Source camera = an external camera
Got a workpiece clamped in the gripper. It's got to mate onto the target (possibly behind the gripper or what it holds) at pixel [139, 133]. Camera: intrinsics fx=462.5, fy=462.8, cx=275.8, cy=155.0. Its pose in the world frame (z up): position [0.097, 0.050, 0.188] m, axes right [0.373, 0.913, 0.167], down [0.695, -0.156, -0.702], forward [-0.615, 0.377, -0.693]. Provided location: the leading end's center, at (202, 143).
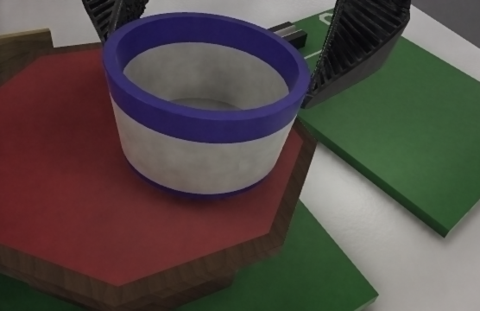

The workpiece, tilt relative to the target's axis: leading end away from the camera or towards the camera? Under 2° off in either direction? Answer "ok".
towards

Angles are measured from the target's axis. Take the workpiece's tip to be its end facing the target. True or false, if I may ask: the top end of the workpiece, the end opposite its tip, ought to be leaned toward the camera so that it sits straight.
True

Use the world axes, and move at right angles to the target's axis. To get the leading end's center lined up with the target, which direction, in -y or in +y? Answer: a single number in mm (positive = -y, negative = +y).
+21.0

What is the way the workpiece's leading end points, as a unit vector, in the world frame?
[0.06, -0.04, -1.00]

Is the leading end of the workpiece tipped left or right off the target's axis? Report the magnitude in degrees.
left, 1°

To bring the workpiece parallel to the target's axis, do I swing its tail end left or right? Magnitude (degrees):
left, 1°

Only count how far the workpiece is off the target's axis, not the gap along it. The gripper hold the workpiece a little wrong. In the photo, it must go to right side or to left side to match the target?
Left side

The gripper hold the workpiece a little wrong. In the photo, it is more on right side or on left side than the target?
Right side

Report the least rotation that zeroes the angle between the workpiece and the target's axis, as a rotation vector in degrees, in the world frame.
[2, 4, 0]

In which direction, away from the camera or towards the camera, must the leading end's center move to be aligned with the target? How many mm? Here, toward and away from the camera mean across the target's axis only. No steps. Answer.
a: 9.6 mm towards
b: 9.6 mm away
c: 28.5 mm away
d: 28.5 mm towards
b

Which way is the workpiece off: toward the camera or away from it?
Toward the camera, 9.6 mm.
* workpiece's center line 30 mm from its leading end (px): (208, 77)
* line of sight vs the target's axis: 47°
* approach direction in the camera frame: [-0.17, 0.70, 0.69]
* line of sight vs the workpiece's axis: 50°
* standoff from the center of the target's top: 4.0 mm
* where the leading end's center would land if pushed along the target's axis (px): (201, 151)
